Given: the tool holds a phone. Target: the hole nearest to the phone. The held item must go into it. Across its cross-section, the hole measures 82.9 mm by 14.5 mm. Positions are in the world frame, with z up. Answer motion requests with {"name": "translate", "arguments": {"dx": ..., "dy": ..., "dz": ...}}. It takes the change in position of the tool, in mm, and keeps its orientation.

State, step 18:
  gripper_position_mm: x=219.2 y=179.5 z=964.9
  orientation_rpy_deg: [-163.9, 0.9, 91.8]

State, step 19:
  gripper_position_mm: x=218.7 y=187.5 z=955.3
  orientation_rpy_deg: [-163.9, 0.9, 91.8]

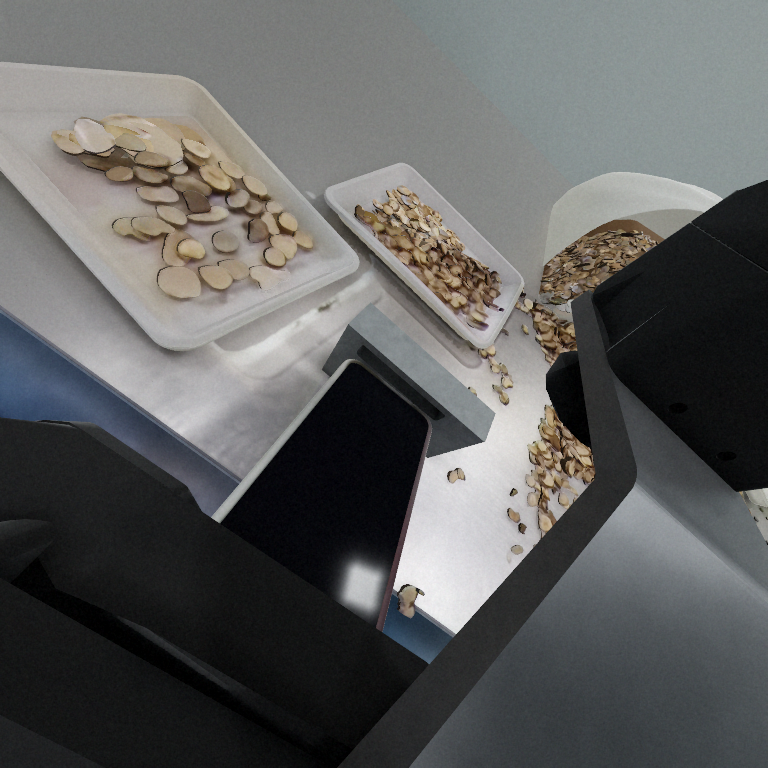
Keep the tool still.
{"name": "translate", "arguments": {"dx": 0.0, "dy": 0.0, "dz": 0.0}}
